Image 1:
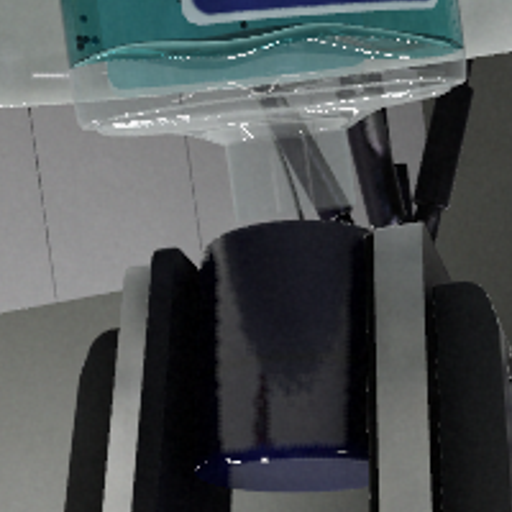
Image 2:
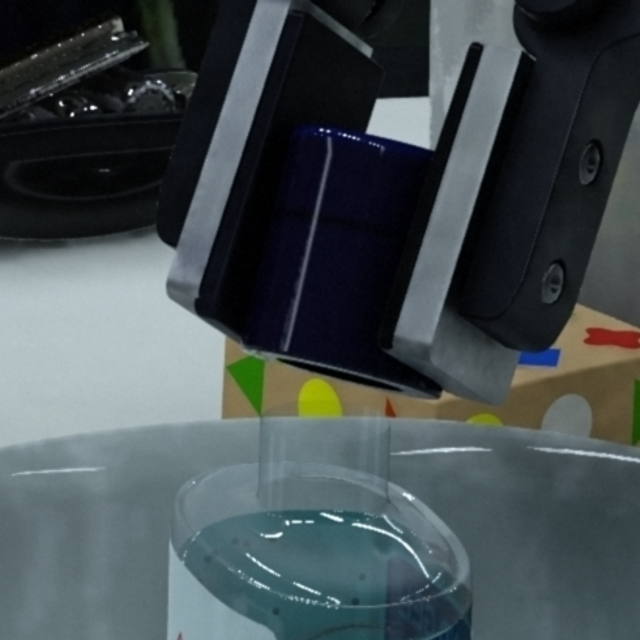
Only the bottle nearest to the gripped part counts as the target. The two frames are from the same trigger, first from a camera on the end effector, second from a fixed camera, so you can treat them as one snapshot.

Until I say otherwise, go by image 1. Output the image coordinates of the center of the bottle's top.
(284, 138)
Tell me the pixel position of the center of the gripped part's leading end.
(300, 255)
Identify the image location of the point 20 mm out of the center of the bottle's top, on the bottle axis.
(306, 298)
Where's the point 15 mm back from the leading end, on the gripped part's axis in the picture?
(301, 376)
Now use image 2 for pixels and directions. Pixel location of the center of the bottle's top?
(321, 496)
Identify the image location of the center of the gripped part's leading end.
(339, 374)
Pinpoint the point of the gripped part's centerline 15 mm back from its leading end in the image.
(371, 248)
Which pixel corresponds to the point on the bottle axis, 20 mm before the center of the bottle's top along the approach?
(325, 332)
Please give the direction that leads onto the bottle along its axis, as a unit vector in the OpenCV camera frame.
[-0.01, 0.94, 0.34]
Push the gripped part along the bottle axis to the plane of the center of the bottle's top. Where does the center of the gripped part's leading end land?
(336, 492)
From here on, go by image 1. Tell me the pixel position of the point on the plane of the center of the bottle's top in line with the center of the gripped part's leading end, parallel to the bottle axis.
(284, 137)
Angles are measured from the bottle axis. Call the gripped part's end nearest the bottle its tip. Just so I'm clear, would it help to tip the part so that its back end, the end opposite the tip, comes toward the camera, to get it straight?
No
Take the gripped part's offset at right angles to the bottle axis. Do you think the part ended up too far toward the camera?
Yes
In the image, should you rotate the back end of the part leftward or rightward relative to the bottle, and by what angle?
Rightward, 6.7°
